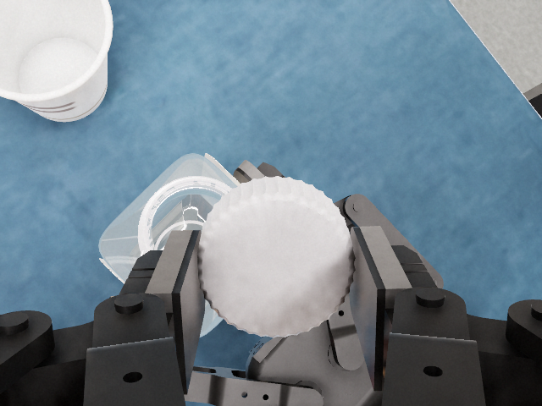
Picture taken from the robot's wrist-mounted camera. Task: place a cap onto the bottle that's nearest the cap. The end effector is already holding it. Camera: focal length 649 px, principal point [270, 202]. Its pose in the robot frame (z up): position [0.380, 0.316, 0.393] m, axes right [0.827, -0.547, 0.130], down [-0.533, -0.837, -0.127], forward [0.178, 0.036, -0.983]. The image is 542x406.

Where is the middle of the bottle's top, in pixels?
[197, 229]

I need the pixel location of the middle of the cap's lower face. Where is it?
[274, 246]

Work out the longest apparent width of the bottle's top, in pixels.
101 px

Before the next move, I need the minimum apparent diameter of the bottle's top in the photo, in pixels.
99 px

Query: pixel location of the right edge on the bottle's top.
[247, 229]

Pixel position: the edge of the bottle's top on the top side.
[198, 179]

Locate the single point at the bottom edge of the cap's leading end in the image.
[274, 313]

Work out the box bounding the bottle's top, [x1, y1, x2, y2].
[146, 180, 247, 279]

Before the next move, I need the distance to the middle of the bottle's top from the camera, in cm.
19.7 cm

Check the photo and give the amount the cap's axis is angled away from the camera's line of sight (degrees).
23 degrees

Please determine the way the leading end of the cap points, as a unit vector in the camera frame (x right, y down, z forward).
[-0.01, -0.32, 0.95]

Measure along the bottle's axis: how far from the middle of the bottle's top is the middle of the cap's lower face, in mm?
Unclear from nearly end-on: about 28 to 49 mm. A look from the side would settle it.

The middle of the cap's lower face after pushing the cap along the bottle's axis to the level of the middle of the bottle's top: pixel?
[257, 254]

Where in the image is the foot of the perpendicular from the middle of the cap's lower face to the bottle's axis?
[200, 215]

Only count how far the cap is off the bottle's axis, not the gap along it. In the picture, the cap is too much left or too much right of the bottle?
Too much right

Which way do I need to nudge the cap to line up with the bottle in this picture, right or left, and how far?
Left, 18.3 mm

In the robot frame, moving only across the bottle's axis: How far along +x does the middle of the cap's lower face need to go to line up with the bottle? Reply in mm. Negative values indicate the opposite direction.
-11.2

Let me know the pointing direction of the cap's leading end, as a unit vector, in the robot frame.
[0.33, 0.31, -0.89]

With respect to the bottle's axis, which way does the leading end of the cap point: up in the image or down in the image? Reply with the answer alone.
Up

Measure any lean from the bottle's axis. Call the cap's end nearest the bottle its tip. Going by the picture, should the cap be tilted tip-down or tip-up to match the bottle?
tip-down

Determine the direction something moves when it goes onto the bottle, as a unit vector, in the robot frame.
[0.00, 0.00, -1.00]

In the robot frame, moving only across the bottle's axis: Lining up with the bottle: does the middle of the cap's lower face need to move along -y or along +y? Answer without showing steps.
+y

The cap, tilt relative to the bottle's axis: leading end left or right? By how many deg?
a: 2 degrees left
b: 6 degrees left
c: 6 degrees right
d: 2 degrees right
c

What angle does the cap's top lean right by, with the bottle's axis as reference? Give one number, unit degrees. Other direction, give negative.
-6

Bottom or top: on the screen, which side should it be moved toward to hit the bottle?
top

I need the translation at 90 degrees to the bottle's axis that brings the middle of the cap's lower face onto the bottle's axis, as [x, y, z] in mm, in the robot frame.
[-11.2, 16.3, 0.0]

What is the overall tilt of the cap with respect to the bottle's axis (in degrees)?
27 degrees

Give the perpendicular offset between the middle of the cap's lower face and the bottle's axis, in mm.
19.8 mm
